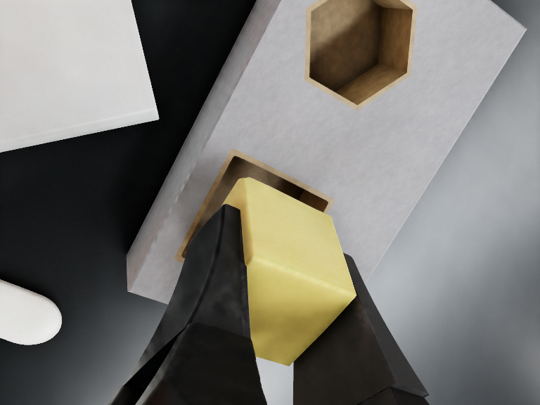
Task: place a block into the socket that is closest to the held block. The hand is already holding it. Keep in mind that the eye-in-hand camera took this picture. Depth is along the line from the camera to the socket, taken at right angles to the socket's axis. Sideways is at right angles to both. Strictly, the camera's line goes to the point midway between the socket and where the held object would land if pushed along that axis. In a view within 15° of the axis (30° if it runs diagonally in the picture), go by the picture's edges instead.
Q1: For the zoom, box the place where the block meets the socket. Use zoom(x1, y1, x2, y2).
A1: zoom(130, 80, 400, 350)
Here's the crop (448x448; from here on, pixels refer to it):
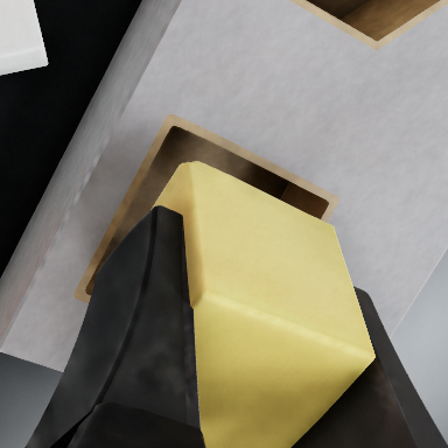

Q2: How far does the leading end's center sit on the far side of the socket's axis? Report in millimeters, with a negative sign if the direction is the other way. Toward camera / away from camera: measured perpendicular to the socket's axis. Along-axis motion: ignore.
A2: -1

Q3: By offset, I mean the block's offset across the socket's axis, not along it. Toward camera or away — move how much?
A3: 1 mm away from the camera.

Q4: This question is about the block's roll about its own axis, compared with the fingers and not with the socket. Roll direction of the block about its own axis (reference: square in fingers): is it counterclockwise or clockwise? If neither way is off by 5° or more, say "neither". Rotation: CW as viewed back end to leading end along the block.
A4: neither

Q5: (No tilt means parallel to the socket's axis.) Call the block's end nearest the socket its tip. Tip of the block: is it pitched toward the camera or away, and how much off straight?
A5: Toward, 10°

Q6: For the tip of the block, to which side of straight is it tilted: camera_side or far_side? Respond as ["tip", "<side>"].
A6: ["tip", "camera_side"]

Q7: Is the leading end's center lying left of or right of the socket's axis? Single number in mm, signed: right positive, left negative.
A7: 0
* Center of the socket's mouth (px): (209, 247)
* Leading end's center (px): (216, 254)
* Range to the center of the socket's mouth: 17.7 cm
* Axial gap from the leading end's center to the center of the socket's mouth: 6 mm
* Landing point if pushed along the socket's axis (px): (209, 242)
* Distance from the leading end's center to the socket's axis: 1 mm
